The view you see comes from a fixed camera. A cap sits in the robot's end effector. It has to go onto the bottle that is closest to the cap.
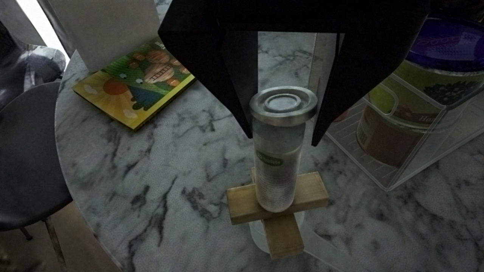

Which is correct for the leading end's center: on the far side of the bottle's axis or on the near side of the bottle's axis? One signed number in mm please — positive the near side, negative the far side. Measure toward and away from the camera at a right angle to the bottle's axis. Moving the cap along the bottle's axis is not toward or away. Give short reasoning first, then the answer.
Leading end at (282, 111), bottle at (278, 122)
Gap along the axis ≈ 5.0 mm
Pushed straight on, it lands at (282, 117)
Its miss has a component of 4.5 px to the far side
Scale that way ≈ 1.36 px/mm
Offset = 4.5 / 1.36 = 3.3 mm
Answer: -3.3

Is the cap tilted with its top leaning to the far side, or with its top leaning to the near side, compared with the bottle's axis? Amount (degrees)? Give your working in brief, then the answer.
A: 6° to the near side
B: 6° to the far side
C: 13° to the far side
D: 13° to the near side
If it were straight, the cap would be seen about 45° from end-on
It's seen about 58° from end-on
Its top leans 58 - 45 = 13° to the far side, so its leading end points to the near side
Answer: C

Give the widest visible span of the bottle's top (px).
54 px

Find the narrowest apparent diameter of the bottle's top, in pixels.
39 px

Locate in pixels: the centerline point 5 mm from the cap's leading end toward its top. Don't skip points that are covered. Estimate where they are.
(283, 102)

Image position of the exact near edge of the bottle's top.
(277, 142)

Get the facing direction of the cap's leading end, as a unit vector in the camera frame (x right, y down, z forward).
[0.06, 0.80, 0.60]

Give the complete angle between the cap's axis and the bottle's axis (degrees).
13°
